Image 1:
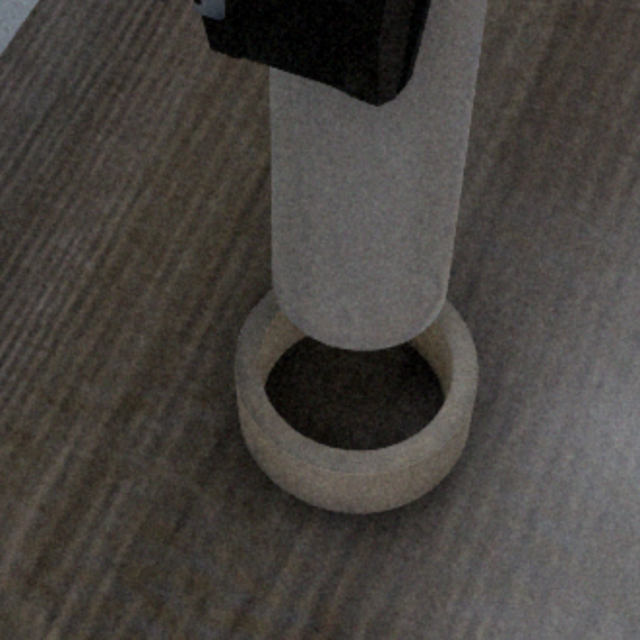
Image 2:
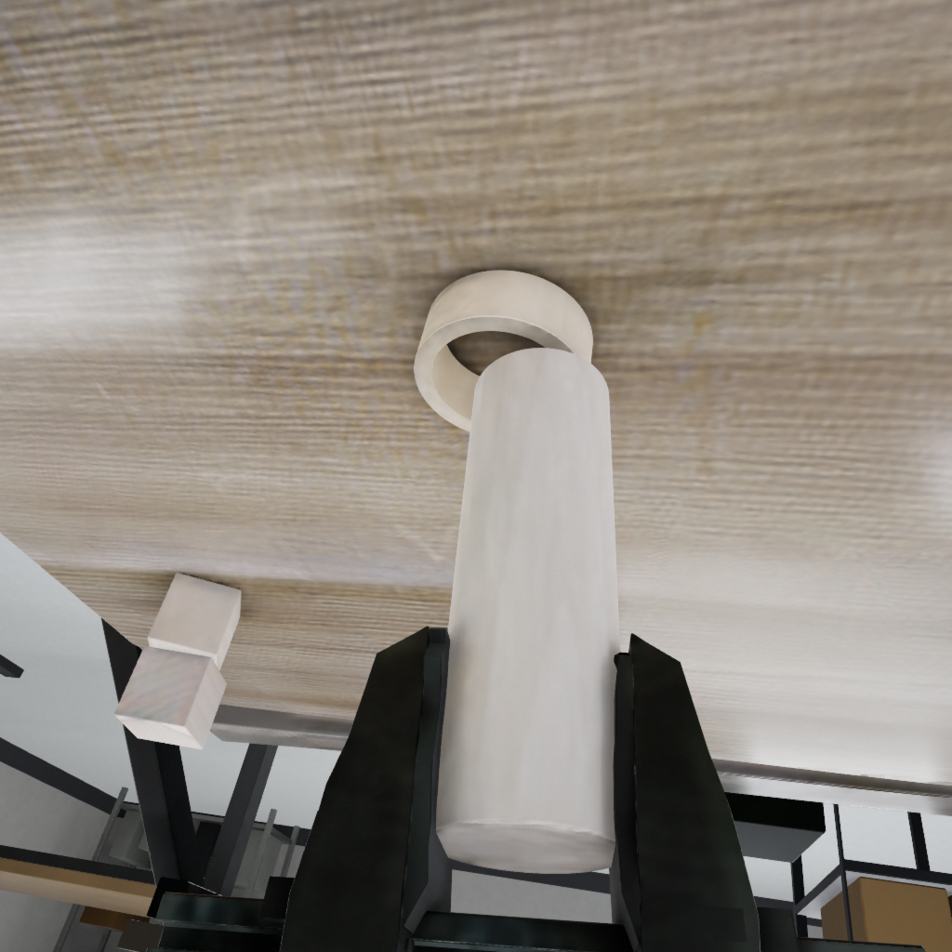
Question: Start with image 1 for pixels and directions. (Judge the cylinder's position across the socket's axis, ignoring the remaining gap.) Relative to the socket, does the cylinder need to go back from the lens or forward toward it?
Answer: Forward toward the lens, 11.6 mm.
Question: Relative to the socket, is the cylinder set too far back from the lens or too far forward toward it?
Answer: Too far back from the lens, 11.6 mm.
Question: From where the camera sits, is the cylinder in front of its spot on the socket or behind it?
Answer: behind
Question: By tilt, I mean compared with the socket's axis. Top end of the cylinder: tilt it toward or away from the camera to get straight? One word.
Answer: toward
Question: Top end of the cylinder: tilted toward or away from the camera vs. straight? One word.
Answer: away
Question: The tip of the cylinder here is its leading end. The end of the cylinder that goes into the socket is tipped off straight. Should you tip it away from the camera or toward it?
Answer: away
